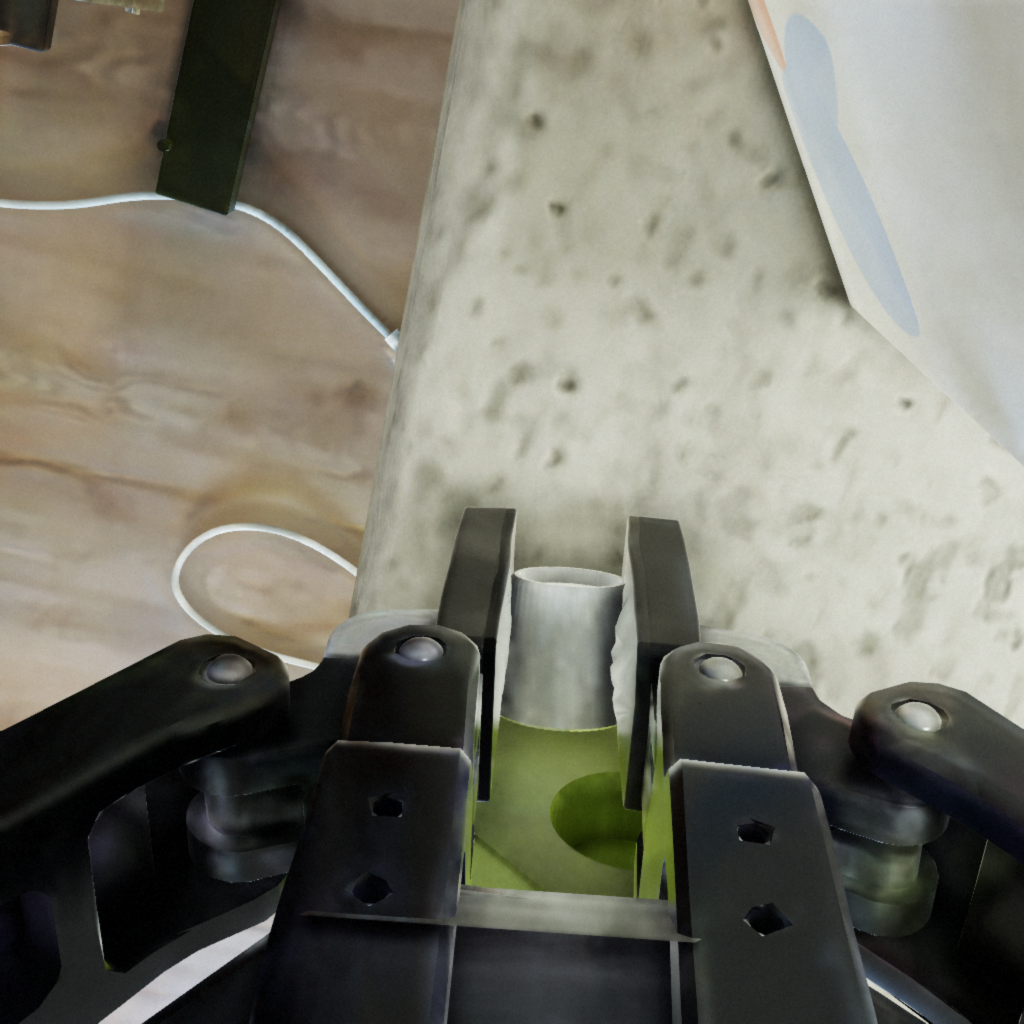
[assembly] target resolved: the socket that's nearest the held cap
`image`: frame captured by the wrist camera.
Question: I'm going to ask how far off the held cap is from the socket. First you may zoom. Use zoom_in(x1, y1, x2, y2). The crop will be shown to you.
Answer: zoom_in(300, 440, 880, 1020)
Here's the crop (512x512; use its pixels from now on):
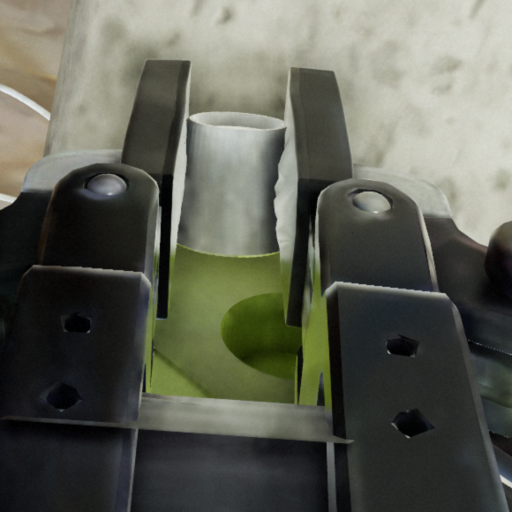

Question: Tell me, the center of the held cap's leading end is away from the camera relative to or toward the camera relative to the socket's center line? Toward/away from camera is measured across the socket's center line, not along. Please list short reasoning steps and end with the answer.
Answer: Leading end at (229, 240), socket at (292, 334)
Gap along the axis ≈ 7.9 mm
Pushed straight in, it lands at (224, 285)
Its miss has a component of 38.7 px away from the camera
Scale that way ≈ 4.0 px/mm
Offset = 38.7 / 4.0 = 9.7 mm
Final answer: Away

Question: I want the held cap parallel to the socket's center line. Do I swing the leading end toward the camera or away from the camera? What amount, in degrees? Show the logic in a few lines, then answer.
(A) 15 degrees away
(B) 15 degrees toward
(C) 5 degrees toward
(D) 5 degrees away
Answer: If it were straight, the held cap would be seen about 59° from end-on
It's seen about 74° from end-on
Its back end leans 74 - 59 = 15° away from the camera, so its leading end points toward the camera
Final answer: A

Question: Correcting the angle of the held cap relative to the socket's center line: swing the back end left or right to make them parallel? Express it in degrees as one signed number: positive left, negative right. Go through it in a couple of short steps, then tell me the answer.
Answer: Leading end at (229, 240)
10 mm back along its center line: (233, 174)
If it were straight, that would be at (235, 180)
The difference has a component of 3.3 px left
At about 6.88 px/mm, that's 3.3 / 6.88 = 0.5 mm
Its back end leans asin(0.5 / 10) = 3° that way, so its leading end points right
Final answer: -3
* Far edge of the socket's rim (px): (294, 293)
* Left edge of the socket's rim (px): (220, 323)
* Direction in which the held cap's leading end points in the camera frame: [-0.06, 0.99, 0.12]
